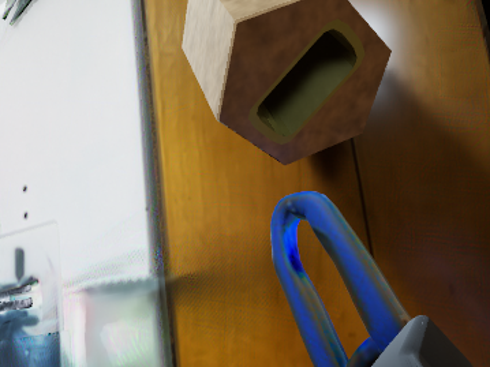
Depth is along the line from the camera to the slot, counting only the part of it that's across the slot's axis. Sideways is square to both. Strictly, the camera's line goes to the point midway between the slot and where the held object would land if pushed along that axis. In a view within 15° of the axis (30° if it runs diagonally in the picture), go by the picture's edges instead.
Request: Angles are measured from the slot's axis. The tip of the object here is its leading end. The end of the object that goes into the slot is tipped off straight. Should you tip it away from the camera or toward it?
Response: away
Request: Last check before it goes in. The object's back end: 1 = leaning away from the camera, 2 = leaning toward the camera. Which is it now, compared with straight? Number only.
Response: 1
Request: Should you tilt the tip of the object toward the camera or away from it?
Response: away
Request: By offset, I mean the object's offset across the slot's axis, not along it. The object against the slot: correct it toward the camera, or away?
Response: toward the camera
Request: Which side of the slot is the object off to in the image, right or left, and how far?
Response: Left, 19.7 mm
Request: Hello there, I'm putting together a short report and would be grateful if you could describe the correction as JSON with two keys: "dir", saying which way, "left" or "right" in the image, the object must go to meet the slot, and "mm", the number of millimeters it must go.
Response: {"dir": "right", "mm": 19.7}
